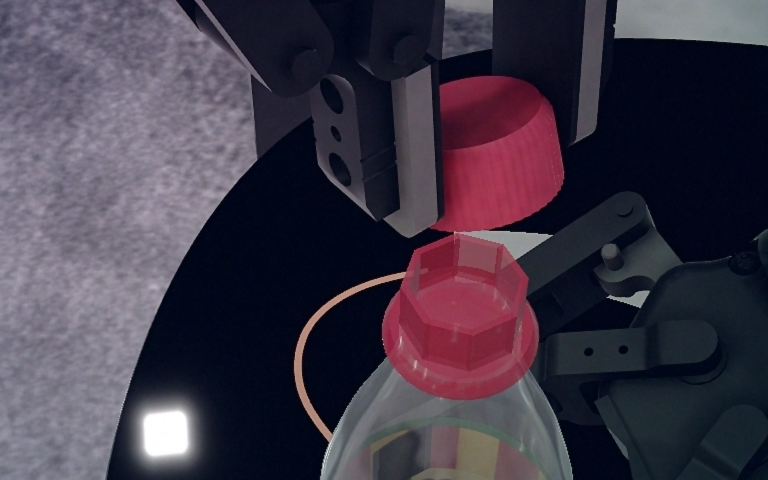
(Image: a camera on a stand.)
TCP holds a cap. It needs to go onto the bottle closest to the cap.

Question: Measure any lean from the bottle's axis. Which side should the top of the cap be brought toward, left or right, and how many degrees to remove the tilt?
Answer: Right, 15°
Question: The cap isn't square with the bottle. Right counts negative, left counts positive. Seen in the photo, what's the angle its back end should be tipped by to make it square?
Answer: -15°
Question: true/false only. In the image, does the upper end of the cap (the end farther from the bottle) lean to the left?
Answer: true
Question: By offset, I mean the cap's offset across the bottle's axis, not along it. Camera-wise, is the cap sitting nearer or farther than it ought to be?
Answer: farther
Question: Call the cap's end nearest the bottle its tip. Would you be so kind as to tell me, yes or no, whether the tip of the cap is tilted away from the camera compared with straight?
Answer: No
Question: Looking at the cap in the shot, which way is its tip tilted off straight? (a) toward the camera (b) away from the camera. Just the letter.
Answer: a
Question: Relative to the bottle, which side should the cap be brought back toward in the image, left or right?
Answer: Left
